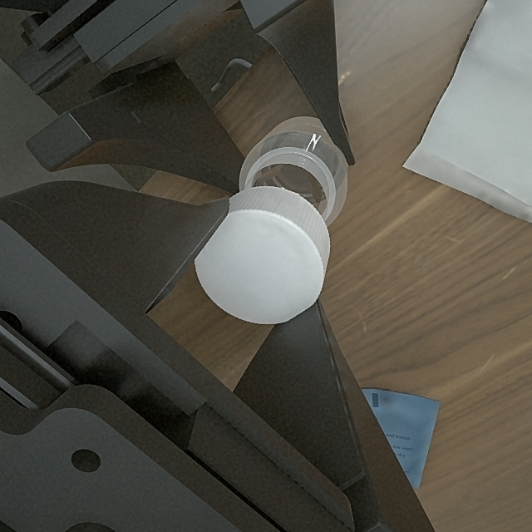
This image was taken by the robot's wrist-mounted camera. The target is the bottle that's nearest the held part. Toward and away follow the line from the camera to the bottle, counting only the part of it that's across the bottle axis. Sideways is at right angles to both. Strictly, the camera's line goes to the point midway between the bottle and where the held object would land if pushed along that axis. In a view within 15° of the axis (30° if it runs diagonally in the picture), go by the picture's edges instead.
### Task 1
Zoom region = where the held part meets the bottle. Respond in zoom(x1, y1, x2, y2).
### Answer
zoom(170, 120, 390, 340)
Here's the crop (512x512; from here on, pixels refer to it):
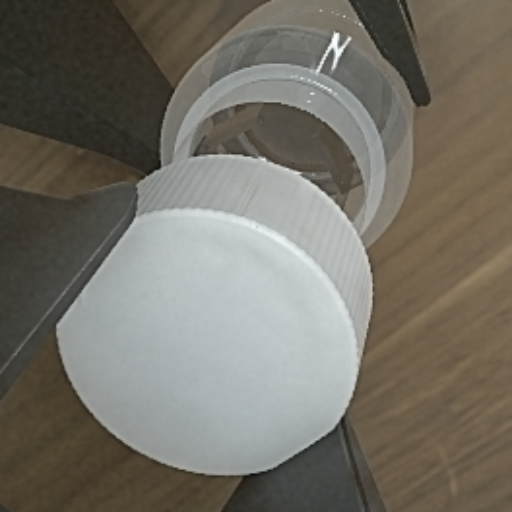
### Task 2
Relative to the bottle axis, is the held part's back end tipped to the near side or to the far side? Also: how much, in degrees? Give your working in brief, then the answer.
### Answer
If it were straight, the held part would be seen about 24° from end-on
It's seen about 30° from end-on
Its back end leans 30 - 24 = 6° to the far side, so its leading end points to the near side
Answer: far side, 6°
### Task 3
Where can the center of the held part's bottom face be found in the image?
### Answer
[233, 285]
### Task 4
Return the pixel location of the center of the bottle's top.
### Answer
[266, 197]
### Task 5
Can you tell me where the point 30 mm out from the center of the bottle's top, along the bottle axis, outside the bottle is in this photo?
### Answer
[236, 266]
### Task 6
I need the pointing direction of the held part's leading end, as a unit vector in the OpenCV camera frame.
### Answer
[0.21, -0.50, 0.84]
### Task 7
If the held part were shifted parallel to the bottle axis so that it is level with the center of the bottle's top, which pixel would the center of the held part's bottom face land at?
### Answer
[265, 209]
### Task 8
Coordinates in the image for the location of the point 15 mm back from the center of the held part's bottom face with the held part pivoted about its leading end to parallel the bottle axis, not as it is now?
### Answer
[213, 333]
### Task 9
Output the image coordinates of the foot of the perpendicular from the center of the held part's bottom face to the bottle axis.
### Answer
[234, 272]
